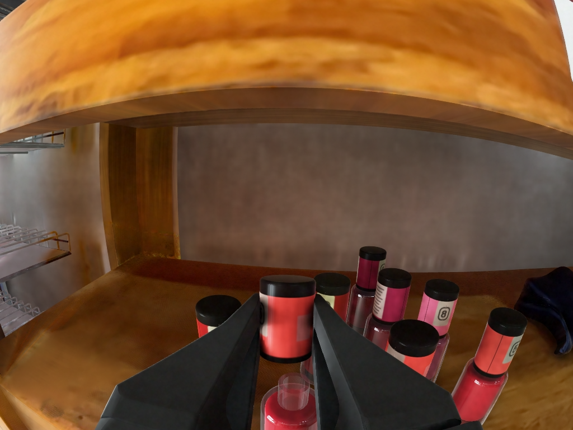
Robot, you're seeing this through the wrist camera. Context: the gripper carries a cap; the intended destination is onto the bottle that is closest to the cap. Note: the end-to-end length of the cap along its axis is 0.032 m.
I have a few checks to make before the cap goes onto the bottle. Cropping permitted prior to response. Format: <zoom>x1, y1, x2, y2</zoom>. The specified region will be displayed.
<zoom>190, 250, 370, 430</zoom>
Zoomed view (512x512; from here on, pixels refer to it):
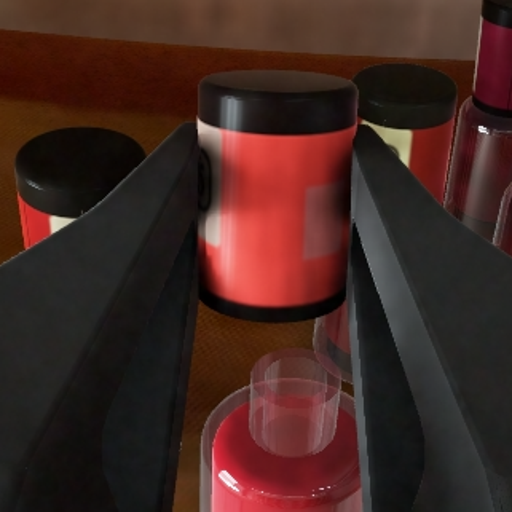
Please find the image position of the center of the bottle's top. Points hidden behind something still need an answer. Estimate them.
(296, 377)
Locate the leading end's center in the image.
(271, 291)
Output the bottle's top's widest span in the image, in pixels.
92
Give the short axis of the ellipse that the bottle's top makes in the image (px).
61
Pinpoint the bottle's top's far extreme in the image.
(297, 347)
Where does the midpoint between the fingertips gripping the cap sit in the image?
(275, 156)
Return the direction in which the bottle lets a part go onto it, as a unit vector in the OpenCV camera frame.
[-0.03, 0.98, 0.19]
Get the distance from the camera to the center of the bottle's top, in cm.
12.0 cm
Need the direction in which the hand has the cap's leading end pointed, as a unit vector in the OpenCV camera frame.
[-0.03, 1.00, -0.07]
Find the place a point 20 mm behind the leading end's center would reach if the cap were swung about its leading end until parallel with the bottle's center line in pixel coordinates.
(276, 176)
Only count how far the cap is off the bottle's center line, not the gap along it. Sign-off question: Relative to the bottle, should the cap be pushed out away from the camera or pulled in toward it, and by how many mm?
In toward the camera, 7.8 mm
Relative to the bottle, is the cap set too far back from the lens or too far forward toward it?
Too far back from the lens, 7.8 mm.
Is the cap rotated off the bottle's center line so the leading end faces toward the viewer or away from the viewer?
Toward
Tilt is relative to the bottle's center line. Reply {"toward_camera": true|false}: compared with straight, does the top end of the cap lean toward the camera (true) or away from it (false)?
{"toward_camera": false}
